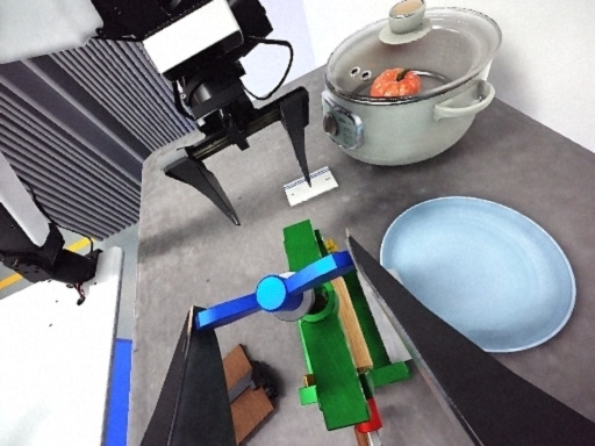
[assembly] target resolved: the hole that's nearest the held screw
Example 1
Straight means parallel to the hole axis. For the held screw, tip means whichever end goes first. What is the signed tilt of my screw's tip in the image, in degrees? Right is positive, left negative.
2°

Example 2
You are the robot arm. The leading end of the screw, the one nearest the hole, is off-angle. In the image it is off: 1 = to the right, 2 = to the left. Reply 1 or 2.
1

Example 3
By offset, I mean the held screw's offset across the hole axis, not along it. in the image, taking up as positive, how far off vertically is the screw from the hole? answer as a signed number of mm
-1.5 mm

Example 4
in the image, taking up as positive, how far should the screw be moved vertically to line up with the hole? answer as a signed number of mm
+1.5 mm

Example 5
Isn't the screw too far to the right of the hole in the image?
No

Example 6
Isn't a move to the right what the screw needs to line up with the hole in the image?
Yes

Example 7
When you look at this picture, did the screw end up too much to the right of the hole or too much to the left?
left

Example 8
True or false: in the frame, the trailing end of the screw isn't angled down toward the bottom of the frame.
False
